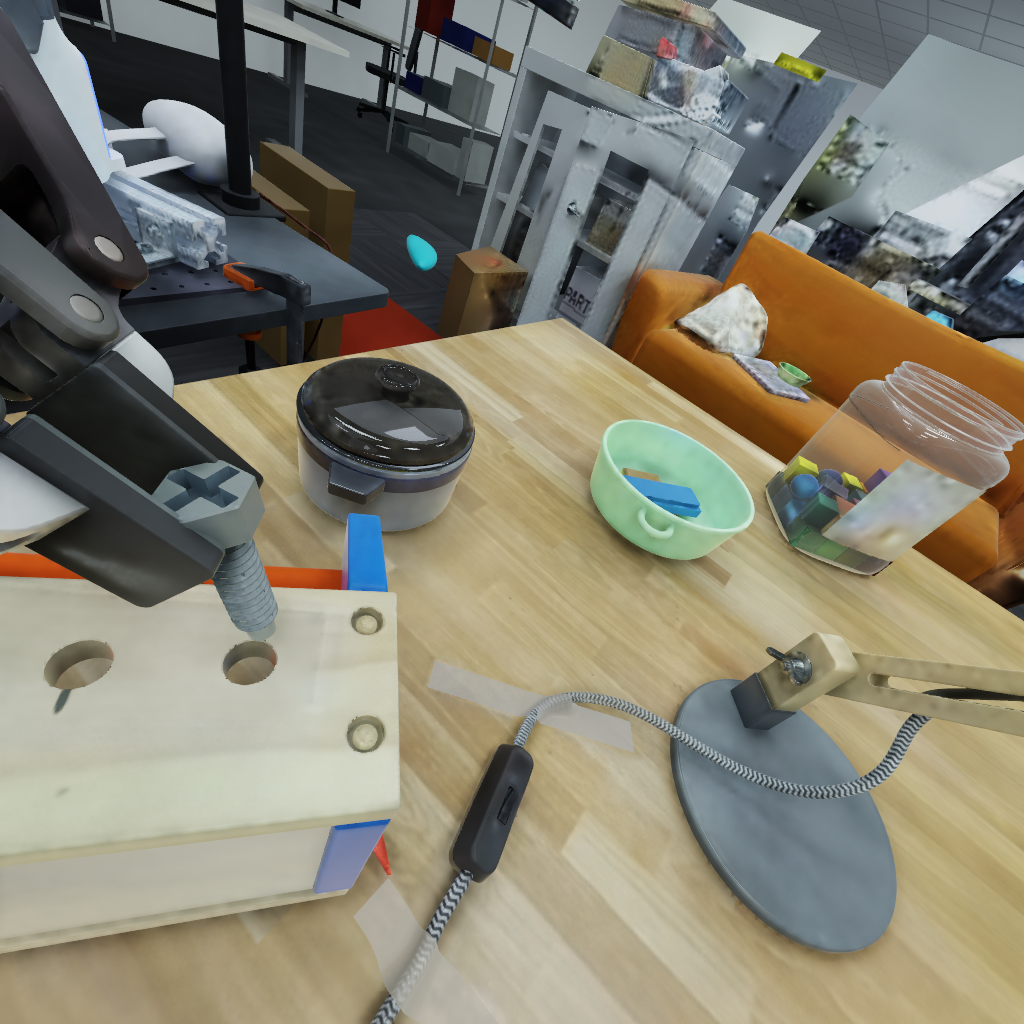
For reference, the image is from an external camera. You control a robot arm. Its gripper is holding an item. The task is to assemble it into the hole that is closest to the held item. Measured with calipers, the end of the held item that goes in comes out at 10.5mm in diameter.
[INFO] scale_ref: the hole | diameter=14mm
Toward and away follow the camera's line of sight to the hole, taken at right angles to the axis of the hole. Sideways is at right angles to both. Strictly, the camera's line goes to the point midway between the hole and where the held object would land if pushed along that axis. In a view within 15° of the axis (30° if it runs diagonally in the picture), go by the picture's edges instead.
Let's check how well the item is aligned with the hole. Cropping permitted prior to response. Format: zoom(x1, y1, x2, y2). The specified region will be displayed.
zoom(170, 530, 350, 710)
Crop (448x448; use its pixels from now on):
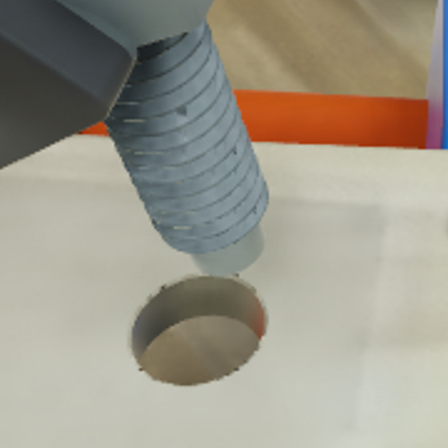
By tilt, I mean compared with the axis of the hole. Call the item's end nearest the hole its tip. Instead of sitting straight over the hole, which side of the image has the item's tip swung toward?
Right
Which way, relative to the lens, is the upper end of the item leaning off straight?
Away from the lens
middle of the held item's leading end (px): (230, 249)
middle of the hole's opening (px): (199, 327)
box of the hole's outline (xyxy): [130, 274, 264, 383]
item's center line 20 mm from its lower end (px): (182, 136)
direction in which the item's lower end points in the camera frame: [-0.11, 0.73, 0.68]
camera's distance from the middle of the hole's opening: 16.8 cm
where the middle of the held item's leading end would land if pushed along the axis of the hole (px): (231, 324)
